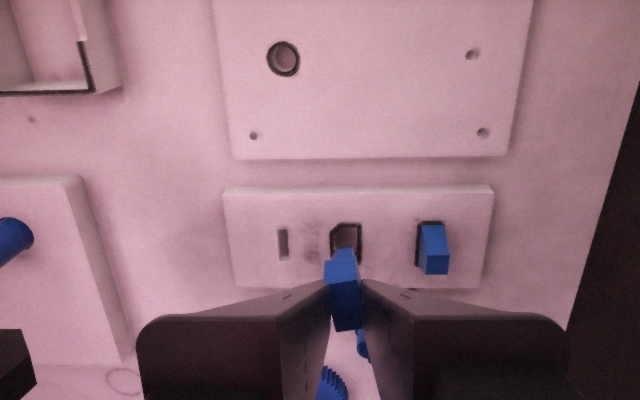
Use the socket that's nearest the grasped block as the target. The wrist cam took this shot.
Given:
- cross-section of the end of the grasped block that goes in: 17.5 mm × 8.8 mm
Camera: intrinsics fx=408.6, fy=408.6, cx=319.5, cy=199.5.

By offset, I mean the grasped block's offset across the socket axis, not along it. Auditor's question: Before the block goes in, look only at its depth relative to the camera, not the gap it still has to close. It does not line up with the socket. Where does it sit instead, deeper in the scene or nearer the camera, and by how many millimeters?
Nearer the camera, 3.8 mm
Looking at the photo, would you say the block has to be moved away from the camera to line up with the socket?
Yes
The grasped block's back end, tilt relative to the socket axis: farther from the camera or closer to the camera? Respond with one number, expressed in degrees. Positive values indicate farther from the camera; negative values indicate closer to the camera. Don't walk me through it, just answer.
-1
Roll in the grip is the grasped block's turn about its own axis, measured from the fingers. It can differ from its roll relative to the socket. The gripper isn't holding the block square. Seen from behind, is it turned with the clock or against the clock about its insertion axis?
It's turned against the clock.
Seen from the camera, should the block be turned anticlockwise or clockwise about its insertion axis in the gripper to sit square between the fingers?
Clockwise
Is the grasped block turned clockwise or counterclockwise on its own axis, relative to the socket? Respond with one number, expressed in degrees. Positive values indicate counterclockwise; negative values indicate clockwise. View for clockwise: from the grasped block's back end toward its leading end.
11
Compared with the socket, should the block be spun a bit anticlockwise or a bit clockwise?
clockwise
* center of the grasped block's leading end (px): (345, 265)
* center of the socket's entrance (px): (345, 244)
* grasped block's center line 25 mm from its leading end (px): (346, 306)
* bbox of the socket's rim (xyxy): [334, 226, 356, 261]
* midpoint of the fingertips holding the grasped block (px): (349, 288)
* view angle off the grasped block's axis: 34°
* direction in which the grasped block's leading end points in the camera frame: [0.05, -0.41, 0.91]
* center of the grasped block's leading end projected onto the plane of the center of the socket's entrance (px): (345, 237)
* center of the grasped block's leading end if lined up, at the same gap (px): (346, 273)
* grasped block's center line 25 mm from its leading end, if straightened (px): (346, 307)
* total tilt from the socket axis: 1°
